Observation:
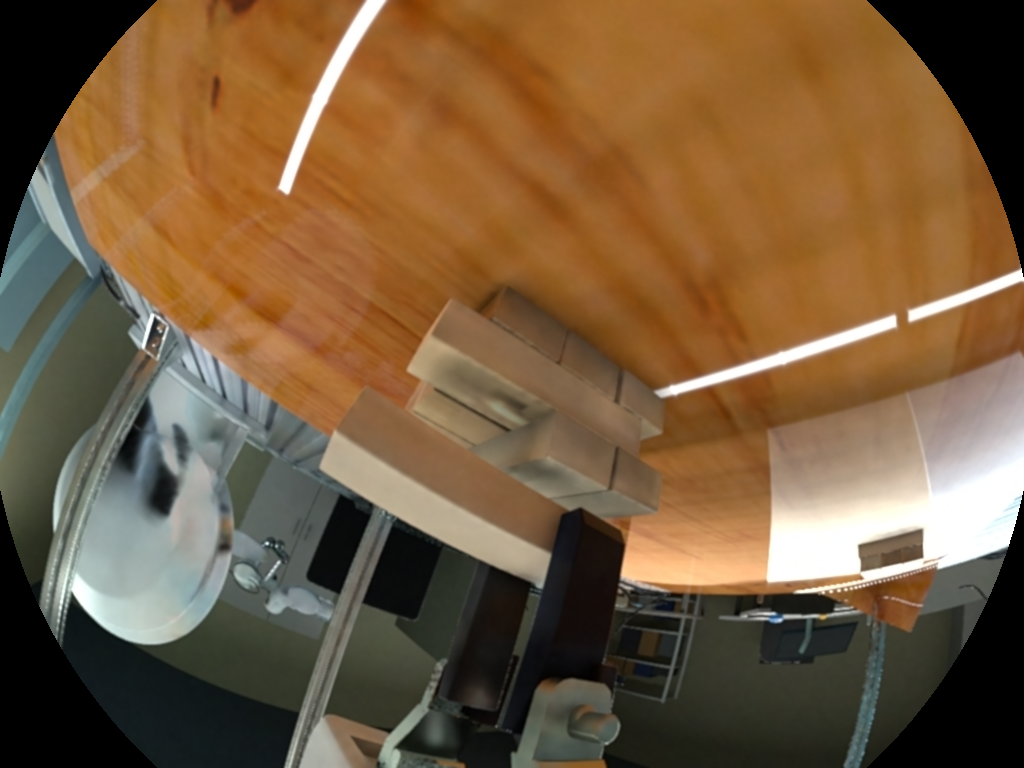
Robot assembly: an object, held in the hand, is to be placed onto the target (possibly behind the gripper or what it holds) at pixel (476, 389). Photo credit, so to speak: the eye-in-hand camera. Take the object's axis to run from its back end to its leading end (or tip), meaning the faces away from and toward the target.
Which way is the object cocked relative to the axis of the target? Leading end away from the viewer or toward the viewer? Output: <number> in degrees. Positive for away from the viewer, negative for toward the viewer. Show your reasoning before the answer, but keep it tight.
If it were straight, the object would be seen about 75° from end-on
It's seen about 60° from end-on
Its back end leans 75 - 60 = 15° toward the viewer, so its leading end points away from the viewer
Final answer: +15

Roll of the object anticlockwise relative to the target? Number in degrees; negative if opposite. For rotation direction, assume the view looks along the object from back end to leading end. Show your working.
Across its leading end, its midline runs from (354, 407) to (576, 538)
Matched to the target, that would run from (354, 408) to (577, 538)
So it's rolled about 1° clockwise
Final answer: -1

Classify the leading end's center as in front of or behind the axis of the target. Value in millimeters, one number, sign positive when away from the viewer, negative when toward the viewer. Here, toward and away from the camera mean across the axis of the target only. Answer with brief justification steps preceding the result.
Leading end at (475, 484), target at (476, 389)
Gap along the axis ≈ 24.9 mm
Pushed straight on, it lands at (503, 407)
Its miss has a component of 6.8 px away from the viewer
Scale that way ≈ 1.63 px/mm
Offset = 6.8 / 1.63 = 4.2 mm
Final answer: +4.2

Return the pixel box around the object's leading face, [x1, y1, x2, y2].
[344, 382, 605, 546]

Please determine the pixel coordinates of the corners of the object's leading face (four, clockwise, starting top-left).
(367, 382), (605, 528), (551, 546), (344, 427)

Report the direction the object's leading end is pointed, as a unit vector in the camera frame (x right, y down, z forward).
[0.22, -0.65, 0.73]

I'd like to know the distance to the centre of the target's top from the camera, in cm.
10.3 cm
